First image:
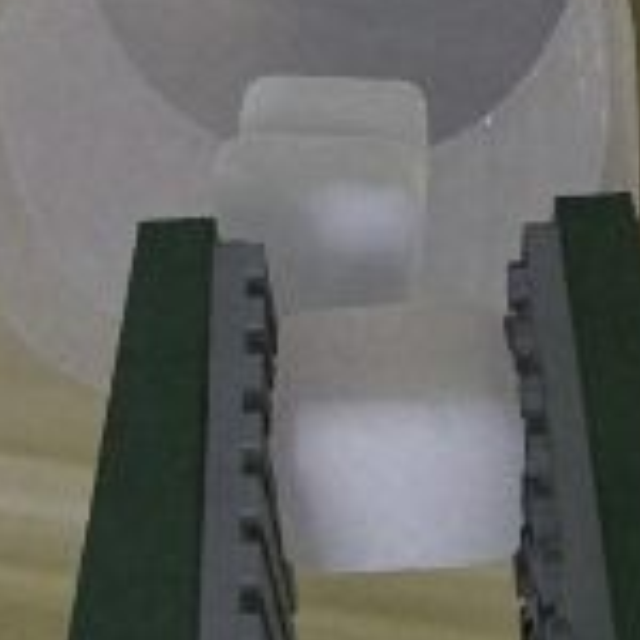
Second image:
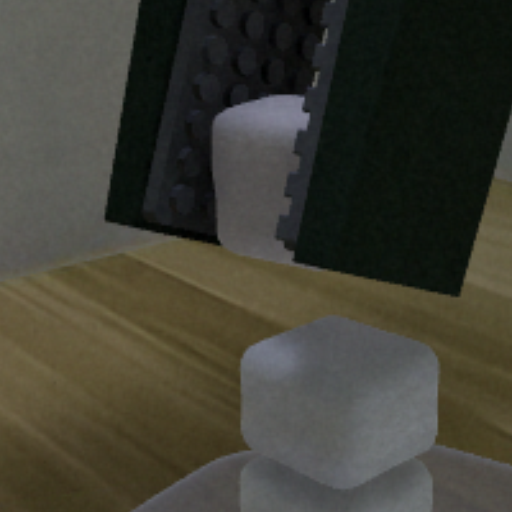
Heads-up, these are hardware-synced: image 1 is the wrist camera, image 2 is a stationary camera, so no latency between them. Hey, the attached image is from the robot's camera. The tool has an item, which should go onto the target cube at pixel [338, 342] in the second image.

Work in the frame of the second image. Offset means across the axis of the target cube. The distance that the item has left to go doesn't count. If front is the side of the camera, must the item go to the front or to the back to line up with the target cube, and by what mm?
To the front, 5 mm.

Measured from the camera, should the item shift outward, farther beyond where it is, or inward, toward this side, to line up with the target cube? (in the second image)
Inward

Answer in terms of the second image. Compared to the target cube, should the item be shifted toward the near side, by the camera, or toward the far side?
Toward the near side, 5 mm.

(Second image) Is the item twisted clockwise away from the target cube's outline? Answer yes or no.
No

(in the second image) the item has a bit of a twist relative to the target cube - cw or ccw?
ccw

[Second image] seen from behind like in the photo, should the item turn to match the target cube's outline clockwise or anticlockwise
clockwise

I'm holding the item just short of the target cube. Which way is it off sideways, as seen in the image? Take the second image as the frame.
Left.

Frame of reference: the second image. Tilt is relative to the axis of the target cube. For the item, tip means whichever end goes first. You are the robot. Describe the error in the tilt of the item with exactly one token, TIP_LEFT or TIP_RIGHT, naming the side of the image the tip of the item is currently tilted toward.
TIP_RIGHT

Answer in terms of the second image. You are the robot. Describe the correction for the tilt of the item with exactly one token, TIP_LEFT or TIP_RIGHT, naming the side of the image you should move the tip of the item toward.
TIP_LEFT
